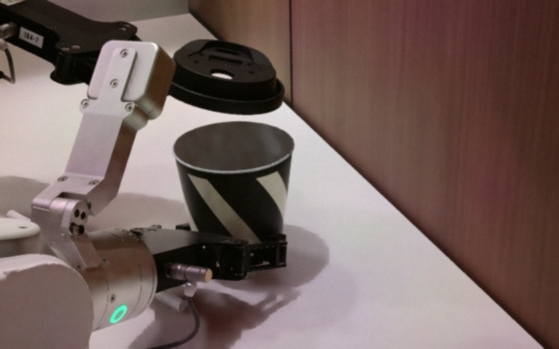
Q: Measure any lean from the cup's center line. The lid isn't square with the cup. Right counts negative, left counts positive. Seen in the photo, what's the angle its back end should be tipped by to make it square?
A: 13°
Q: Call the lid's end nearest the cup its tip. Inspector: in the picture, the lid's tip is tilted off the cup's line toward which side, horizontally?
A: Left
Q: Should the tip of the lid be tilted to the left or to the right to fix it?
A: The tip should be tilted to the right.
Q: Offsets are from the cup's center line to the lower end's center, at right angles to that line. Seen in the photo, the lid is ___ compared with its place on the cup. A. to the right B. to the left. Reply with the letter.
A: B
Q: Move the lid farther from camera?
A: No
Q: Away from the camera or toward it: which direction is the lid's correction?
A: Toward the camera.
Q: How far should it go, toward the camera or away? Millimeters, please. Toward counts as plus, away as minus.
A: +8.7 mm
